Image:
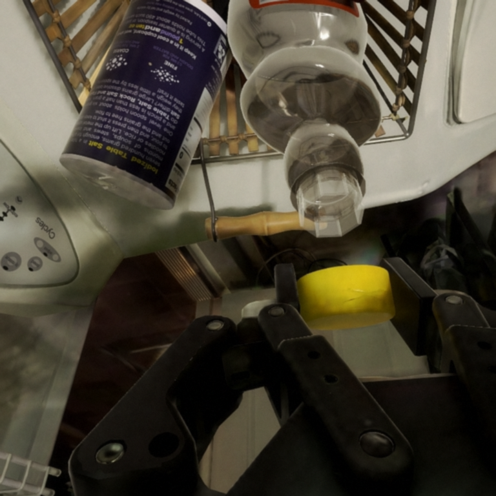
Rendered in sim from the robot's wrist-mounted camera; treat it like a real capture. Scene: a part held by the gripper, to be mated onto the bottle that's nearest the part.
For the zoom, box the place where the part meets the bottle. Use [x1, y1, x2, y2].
[260, 150, 450, 340]
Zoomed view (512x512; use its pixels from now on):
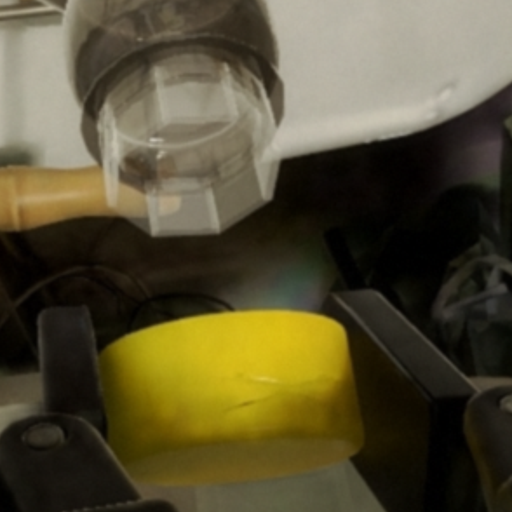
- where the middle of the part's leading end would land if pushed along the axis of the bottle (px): [187, 170]
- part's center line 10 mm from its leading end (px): [228, 418]
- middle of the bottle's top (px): [193, 179]
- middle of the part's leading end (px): [218, 348]
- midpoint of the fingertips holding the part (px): [204, 352]
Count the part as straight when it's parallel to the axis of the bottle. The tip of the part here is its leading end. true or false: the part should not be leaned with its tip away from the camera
false
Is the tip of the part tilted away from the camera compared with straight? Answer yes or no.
no
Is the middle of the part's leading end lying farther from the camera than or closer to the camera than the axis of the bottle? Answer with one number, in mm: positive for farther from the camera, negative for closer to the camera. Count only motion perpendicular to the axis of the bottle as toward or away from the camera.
-2.4
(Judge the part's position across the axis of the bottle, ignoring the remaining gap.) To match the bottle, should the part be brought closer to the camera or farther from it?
Farther
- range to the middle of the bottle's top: 18.7 cm
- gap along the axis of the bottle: 35.7 mm
